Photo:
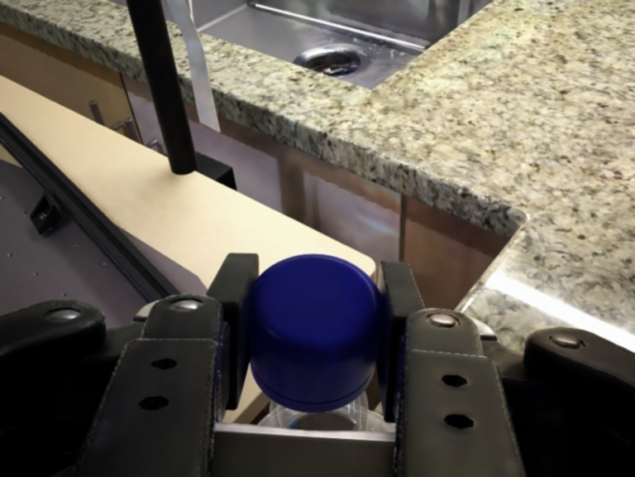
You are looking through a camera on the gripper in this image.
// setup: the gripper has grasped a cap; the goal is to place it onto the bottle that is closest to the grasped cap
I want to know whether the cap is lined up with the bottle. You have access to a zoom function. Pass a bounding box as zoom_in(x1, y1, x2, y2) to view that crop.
zoom_in(180, 217, 440, 477)
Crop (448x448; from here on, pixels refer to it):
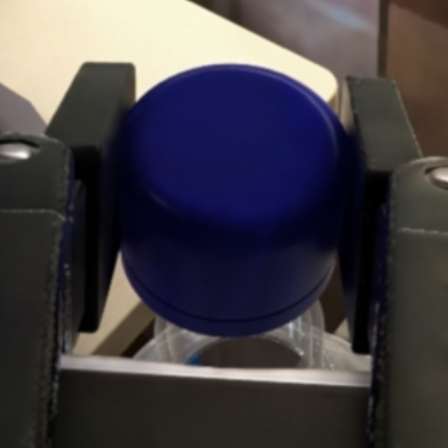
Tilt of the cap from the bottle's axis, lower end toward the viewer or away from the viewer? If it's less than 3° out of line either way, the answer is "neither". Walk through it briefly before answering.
Lower end at (228, 242)
20 mm back along its center line: (233, 148)
If it were straight, that would be at (216, 148)
The difference has a component of 2.3 px toward the viewer
At about 6.06 px/mm, that's 2.3 / 6.06 = 0.4 mm
Its top leans asin(0.4 / 20) = 1° that way, so its lower end points away from the viewer
=> neither
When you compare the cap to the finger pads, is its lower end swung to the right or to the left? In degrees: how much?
0°
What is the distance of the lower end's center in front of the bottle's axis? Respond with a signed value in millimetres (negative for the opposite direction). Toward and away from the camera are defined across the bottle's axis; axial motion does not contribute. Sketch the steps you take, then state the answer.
Lower end at (228, 242), bottle at (238, 324)
Gap along the axis ≈ 17.2 mm
Pushed straight on, it lands at (236, 309)
Its miss has a component of 15.2 px away from the viewer
Scale that way ≈ 5.9 px/mm
Offset = 15.2 / 5.9 = 2.6 mm
=> -2.6
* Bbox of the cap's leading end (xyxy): [119, 158, 334, 339]
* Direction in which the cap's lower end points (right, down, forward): [-0.04, 0.72, 0.69]
